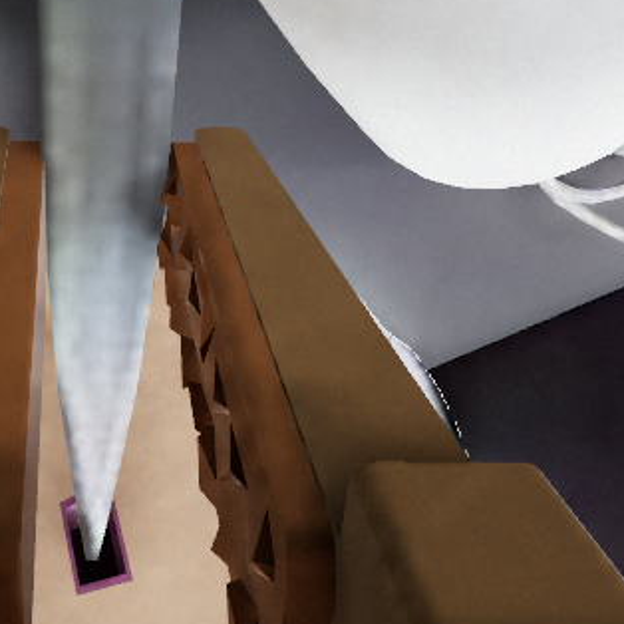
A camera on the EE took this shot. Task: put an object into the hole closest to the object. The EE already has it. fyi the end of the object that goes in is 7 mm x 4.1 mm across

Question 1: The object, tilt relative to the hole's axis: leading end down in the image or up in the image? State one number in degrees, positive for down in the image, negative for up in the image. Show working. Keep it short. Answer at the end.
Leading end at (91, 530)
50 mm back along its center line: (97, 302)
If it were straight, that would be at (88, 398)
The difference has a component of 99.4 px up in the image
At about 10.72 px/mm, that's 99.4 / 10.72 = 9.3 mm
Its back end leans asin(9.3 / 50) = 11° that way, so its leading end points down in the image
Answer: 11

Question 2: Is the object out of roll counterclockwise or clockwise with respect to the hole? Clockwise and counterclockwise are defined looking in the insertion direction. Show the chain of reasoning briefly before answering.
Across its leading end, its midline runs from (84, 530) to (97, 530)
Matched to the hole, that would run from (84, 532) to (97, 529)
So it's rolled about 13° clockwise
Answer: clockwise

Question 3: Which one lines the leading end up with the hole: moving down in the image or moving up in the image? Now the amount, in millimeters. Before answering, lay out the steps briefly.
Leading end at (91, 530), hole at (94, 538)
Gap along the axis ≈ 1.8 mm
Pushed straight in, it lands at (91, 533)
Its miss has a component of 4.8 px up in the image
Scale that way ≈ 8.6 px/mm
Offset = 4.8 / 8.6 = 0.6 mm
Answer: down, 0.6 mm
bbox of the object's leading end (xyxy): [84, 502, 98, 560]
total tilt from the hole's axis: 11°
